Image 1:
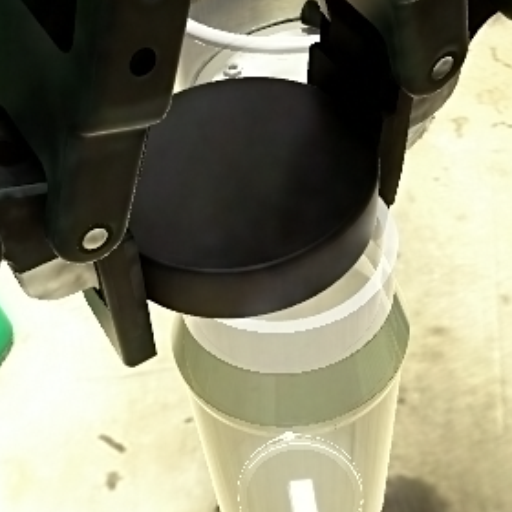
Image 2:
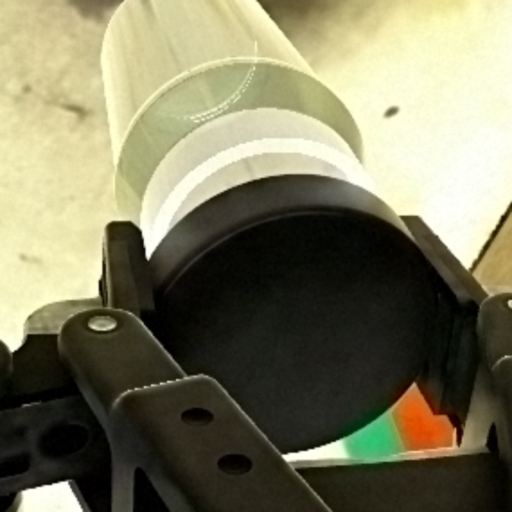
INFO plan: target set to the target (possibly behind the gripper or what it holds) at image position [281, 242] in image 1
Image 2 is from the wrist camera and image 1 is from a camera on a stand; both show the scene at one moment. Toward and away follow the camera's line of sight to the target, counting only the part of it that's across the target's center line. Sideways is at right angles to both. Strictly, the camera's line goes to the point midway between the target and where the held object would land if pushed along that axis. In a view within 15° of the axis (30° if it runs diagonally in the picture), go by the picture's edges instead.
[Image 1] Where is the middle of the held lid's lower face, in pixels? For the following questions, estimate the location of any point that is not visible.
[238, 213]
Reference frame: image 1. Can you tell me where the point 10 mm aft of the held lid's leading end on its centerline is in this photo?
[232, 171]
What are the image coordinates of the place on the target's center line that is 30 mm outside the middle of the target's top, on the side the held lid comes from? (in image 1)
[271, 100]
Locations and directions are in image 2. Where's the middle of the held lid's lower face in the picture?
[280, 305]
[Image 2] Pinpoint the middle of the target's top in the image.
[270, 251]
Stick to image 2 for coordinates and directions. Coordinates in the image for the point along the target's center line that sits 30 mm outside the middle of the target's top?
[315, 363]
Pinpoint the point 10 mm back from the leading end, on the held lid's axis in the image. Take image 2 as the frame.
[293, 340]
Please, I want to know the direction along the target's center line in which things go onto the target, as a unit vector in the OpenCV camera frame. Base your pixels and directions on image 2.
[-0.05, -0.44, 0.90]
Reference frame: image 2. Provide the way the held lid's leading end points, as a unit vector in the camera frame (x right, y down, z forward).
[-0.05, -0.45, 0.89]
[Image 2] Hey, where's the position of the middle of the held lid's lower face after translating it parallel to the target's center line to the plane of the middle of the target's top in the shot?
[280, 304]
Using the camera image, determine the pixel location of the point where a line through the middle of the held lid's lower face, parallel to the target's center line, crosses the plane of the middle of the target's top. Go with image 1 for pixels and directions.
[238, 214]
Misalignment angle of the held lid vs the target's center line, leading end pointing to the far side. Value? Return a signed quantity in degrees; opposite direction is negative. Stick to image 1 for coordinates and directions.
0
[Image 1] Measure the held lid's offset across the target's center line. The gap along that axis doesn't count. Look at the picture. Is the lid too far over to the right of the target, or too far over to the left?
left
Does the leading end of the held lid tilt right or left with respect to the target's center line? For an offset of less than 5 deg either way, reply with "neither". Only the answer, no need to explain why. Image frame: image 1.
neither
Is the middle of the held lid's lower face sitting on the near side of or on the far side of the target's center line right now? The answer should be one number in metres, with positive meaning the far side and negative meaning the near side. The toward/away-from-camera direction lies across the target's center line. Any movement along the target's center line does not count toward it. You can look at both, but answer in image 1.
0.0081
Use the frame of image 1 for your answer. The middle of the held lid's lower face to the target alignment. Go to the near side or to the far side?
Near side
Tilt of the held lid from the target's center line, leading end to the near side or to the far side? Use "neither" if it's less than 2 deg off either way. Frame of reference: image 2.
neither
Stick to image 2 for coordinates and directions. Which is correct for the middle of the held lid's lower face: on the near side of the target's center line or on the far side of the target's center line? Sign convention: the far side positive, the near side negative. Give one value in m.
0.0107
